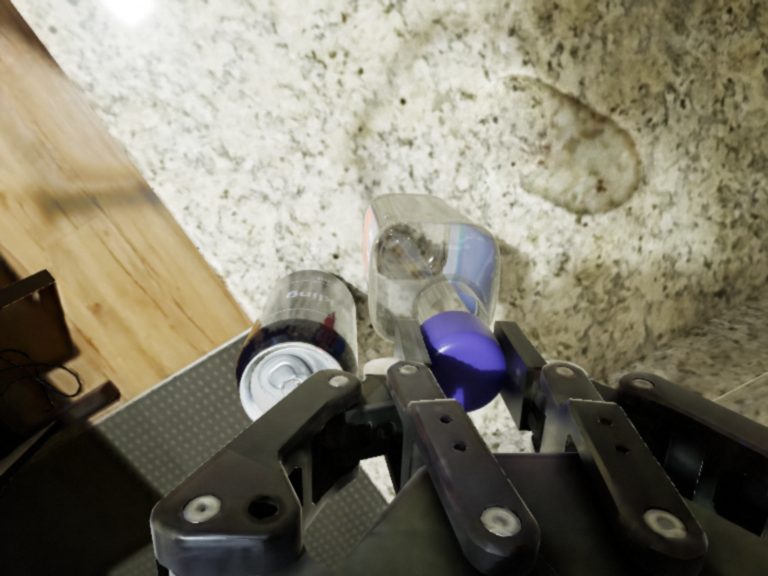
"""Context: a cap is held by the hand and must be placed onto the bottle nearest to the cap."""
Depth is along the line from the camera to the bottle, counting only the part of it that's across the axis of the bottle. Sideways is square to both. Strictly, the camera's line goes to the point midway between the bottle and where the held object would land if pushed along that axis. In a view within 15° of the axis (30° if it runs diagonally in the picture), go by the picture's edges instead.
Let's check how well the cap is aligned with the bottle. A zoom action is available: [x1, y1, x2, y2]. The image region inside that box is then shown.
[360, 260, 530, 430]
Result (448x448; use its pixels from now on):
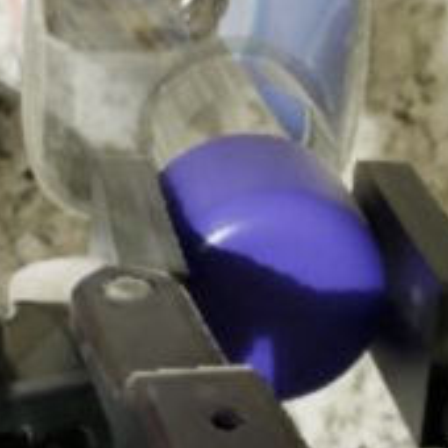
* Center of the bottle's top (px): [253, 168]
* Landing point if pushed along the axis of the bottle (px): [225, 201]
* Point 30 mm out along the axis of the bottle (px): [306, 261]

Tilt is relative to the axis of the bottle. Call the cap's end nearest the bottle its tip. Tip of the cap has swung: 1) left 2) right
2
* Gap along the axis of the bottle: 11.6 mm

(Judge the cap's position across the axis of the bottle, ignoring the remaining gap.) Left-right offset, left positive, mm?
5.8 mm

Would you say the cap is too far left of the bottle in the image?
Yes
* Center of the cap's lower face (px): [242, 235]
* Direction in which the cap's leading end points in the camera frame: [-0.07, -0.36, 0.93]
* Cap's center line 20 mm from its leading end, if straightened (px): [276, 305]

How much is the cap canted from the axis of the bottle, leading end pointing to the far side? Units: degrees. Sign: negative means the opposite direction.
-3
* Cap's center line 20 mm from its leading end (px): [274, 314]

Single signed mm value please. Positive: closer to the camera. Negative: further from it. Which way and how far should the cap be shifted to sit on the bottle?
2.7
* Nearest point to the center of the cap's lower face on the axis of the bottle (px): [271, 201]
